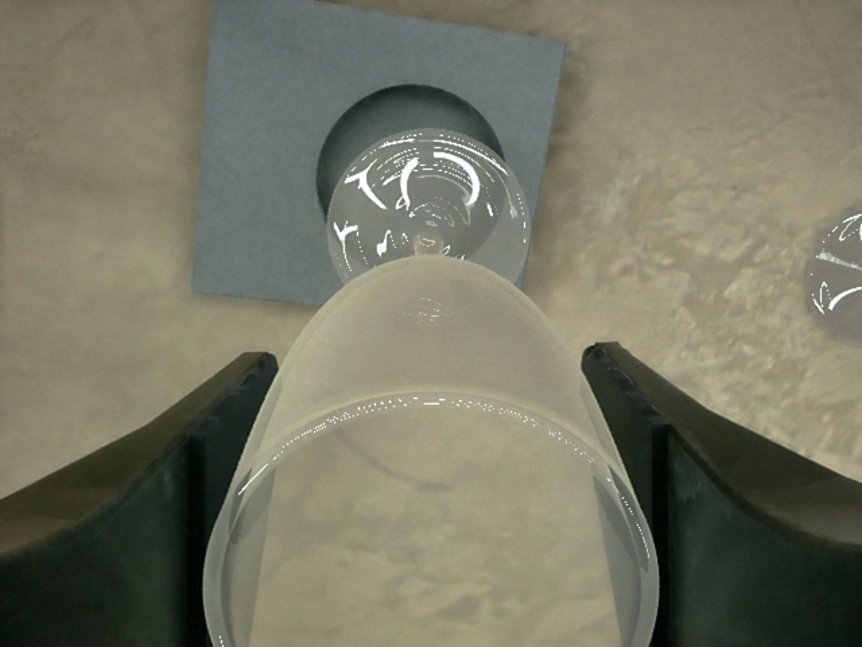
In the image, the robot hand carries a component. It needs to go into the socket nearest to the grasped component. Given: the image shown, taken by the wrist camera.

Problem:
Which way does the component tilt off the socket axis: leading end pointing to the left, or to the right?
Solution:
Right

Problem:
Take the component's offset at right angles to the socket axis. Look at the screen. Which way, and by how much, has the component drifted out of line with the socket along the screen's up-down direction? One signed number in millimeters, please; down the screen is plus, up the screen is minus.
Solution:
+13 mm

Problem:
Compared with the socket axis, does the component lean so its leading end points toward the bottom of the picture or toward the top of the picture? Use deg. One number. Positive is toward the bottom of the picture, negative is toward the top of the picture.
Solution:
-1.4

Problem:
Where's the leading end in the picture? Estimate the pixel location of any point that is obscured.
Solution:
[428, 231]

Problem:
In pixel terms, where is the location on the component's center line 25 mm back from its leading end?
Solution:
[428, 247]

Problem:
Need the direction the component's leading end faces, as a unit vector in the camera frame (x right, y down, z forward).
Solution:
[0.00, -0.31, 0.95]

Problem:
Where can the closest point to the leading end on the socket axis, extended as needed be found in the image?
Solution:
[420, 194]

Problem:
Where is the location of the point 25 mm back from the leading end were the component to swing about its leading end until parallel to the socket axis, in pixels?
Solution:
[438, 245]

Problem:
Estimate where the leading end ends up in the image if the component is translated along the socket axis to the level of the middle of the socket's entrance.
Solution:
[420, 217]

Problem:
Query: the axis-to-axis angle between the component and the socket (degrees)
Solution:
7.2
